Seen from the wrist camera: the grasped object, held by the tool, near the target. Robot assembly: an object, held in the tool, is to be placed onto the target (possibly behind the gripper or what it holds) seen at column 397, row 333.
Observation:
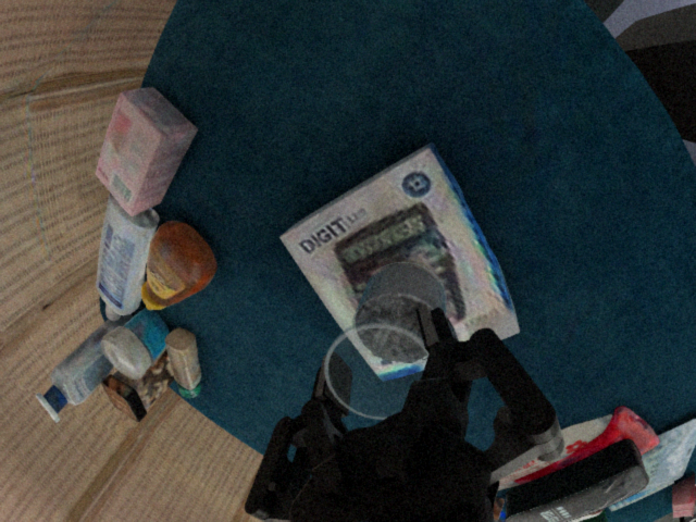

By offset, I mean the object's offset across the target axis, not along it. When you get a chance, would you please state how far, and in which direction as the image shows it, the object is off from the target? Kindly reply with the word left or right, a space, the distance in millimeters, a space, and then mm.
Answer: left 4.0 mm
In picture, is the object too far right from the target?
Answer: No
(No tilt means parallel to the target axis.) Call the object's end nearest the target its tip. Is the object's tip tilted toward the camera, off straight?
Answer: No.
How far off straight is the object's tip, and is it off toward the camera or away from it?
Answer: 16.5°, away from the camera
